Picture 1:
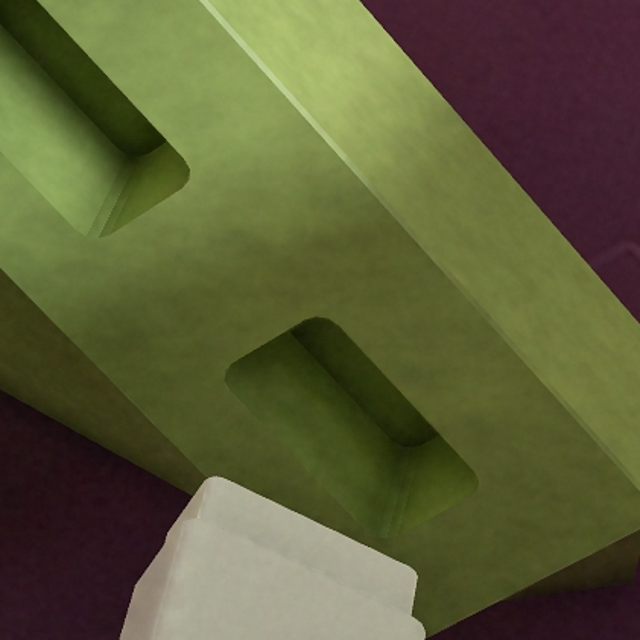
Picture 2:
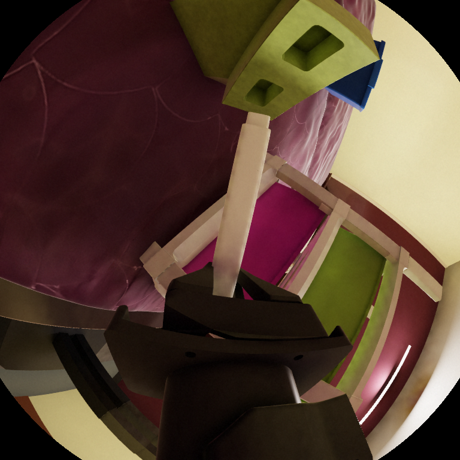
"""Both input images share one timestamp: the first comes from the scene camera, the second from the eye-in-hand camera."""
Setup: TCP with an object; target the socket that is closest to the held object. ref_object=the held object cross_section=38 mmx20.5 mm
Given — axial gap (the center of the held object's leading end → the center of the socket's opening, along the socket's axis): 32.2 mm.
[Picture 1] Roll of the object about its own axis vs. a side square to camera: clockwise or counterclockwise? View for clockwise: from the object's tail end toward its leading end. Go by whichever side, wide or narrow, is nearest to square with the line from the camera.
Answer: clockwise
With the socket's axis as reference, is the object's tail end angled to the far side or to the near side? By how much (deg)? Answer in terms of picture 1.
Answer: 3° to the far side
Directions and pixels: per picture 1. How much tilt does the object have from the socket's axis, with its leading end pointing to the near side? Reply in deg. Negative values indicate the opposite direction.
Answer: 3
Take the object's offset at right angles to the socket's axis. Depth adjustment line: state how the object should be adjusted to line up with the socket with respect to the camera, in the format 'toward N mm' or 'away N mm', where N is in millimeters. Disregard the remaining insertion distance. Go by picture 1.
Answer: away 1 mm
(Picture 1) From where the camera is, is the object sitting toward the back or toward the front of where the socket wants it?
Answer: front
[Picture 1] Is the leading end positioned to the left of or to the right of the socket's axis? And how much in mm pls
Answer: 3 mm left
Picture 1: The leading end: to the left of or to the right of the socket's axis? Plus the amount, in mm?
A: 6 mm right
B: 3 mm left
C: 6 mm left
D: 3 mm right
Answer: B
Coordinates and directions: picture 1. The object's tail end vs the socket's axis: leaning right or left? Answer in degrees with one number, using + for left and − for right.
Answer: -3
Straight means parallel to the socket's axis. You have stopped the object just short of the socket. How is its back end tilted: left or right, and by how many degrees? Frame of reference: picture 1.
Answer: Right, 3°
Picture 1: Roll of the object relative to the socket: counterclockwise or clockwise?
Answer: counterclockwise
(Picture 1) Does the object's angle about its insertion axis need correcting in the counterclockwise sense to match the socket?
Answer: No.
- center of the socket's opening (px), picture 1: (352, 430)
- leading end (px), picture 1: (291, 557)
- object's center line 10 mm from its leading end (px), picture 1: (280, 608)
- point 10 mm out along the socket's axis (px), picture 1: (339, 471)
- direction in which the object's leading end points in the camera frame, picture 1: [0.09, -0.59, 0.80]
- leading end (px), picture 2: (257, 122)
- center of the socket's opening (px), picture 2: (262, 94)
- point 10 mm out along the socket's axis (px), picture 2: (260, 102)
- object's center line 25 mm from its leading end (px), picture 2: (251, 150)
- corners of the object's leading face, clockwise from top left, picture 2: (248, 111), (270, 116), (265, 131), (247, 128)
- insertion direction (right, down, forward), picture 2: [0.18, -0.98, -0.10]
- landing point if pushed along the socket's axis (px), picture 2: (263, 92)
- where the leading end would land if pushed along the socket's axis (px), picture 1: (335, 419)
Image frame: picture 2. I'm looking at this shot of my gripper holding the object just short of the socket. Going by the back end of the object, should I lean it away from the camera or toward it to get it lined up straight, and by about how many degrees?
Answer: Toward the camera, 4°
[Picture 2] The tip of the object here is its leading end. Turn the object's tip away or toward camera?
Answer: away
